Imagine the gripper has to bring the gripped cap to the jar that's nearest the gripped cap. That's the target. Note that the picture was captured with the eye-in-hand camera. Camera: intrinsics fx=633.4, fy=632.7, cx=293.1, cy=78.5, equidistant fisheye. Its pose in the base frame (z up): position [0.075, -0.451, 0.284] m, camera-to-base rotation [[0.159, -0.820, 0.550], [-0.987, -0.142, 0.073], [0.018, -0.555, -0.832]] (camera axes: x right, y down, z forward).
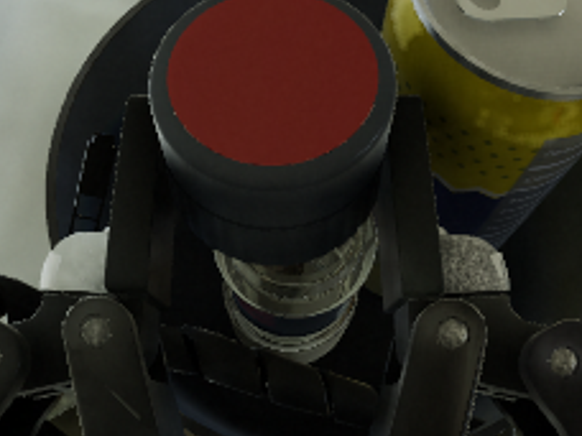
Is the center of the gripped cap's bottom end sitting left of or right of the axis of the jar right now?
Left
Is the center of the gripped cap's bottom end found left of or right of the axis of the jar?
Left
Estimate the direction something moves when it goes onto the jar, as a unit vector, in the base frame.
[0.00, 0.00, -1.00]
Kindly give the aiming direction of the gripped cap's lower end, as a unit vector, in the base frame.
[-0.01, -0.01, -1.00]
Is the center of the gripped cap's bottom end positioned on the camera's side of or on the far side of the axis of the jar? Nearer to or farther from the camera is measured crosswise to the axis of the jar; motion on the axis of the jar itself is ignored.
Far side
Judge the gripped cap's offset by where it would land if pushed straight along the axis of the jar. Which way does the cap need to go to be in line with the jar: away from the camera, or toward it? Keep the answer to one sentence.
It needs to go toward the camera.
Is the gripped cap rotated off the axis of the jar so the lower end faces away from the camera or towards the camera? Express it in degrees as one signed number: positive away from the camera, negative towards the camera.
0
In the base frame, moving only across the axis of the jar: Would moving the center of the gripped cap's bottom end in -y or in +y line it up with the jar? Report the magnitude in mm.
-y, 5.5 mm
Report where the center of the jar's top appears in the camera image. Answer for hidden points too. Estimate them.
(296, 216)
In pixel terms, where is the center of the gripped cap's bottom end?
(275, 164)
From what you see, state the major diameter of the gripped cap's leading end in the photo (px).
213 px
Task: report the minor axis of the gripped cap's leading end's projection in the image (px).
190 px
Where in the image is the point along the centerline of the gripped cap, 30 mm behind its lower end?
(272, 83)
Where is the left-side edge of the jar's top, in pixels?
(223, 214)
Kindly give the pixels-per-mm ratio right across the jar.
4.4
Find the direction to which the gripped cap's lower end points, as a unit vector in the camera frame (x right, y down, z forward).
[-0.01, 0.56, 0.83]
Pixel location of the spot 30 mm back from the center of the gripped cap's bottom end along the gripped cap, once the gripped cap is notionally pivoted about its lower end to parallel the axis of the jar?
(273, 84)
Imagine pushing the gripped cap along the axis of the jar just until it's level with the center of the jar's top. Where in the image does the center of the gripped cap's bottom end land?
(275, 199)
